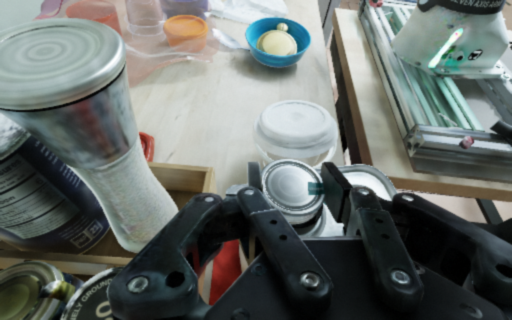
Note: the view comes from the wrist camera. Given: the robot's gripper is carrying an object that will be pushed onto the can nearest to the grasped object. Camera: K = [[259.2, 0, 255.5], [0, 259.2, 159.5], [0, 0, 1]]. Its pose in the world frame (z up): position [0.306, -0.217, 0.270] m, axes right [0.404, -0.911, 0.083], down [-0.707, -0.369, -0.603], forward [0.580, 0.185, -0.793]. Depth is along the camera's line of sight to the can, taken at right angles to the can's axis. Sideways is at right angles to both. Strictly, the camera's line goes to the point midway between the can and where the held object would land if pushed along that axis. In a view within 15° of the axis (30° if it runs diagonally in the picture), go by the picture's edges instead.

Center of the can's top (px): [294, 201]
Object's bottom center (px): [287, 195]
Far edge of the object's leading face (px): [297, 172]
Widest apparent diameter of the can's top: 59 px
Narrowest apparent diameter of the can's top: 49 px
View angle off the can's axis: 31 degrees
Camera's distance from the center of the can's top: 17.7 cm
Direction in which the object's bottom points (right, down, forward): [-0.10, 0.63, 0.77]
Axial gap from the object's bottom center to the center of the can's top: 3.0 mm
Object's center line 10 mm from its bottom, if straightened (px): [290, 187]
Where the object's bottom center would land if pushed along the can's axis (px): [287, 197]
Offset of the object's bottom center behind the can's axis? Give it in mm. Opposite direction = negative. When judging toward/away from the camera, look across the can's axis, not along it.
0.2
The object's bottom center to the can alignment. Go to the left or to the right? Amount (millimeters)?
Right, 5.5 mm
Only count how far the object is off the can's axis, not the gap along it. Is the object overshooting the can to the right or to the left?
left
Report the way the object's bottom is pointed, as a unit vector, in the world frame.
[-0.04, 0.00, -1.00]
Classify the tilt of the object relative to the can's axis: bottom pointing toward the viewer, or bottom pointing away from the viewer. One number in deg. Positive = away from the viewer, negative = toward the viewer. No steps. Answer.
-3
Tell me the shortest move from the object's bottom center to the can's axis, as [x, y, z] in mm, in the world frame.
[-0.1, -5.5, 0.0]
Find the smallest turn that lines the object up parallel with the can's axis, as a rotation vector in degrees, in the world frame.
[0, -3, 0]
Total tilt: 3 degrees
